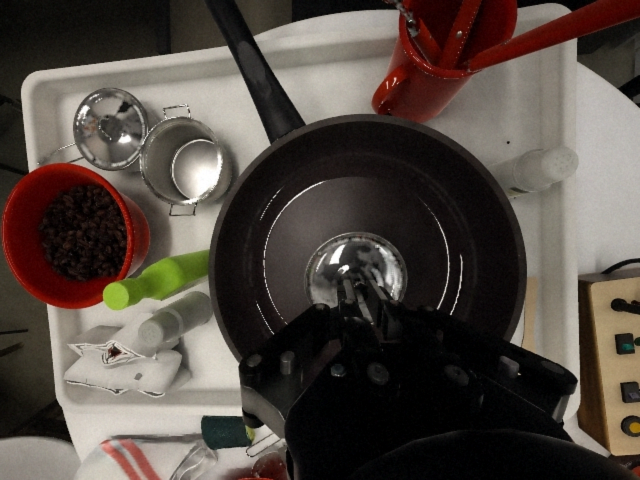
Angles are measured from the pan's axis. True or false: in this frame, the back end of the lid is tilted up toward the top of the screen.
False
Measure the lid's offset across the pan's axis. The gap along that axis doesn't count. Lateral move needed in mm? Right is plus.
3.1 mm
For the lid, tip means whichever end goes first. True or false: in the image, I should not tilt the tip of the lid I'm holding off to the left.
True
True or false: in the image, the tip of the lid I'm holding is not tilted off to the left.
False
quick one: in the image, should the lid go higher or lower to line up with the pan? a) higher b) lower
a
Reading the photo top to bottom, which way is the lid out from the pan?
Toward the bottom
